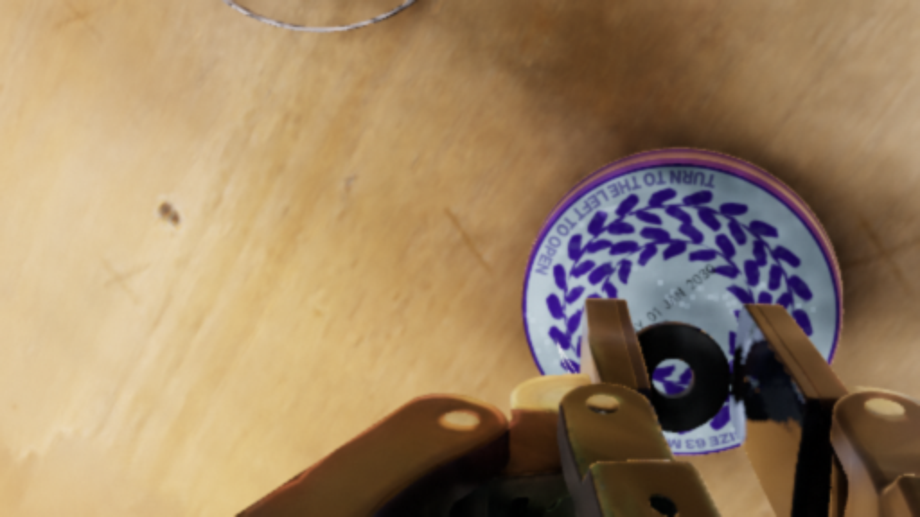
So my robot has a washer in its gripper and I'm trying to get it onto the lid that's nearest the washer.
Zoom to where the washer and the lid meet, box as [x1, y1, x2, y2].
[400, 80, 820, 500]
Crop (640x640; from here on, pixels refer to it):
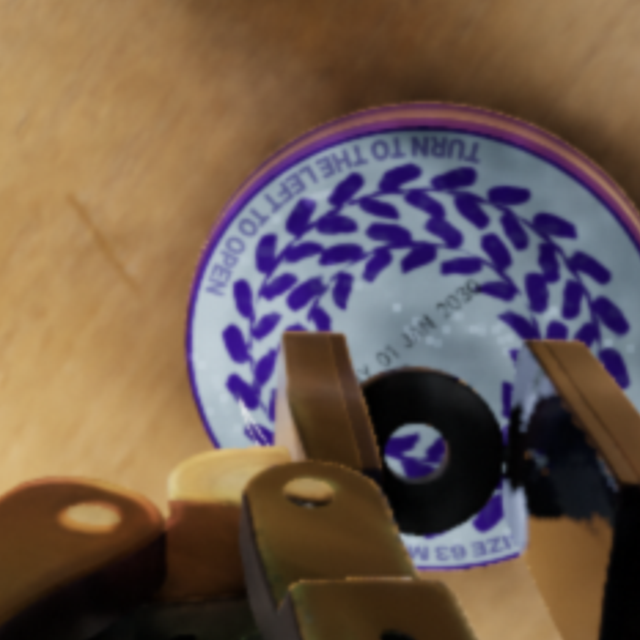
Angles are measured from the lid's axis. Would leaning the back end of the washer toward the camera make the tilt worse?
Yes
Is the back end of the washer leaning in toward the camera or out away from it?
toward
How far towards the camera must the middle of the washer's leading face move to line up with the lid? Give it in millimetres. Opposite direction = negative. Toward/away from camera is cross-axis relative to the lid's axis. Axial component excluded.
0
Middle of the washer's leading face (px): (413, 448)
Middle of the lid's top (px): (417, 351)
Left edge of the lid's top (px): (233, 330)
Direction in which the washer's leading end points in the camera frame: [0.05, -0.17, 0.98]
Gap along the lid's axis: 34 mm
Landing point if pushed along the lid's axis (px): (424, 349)
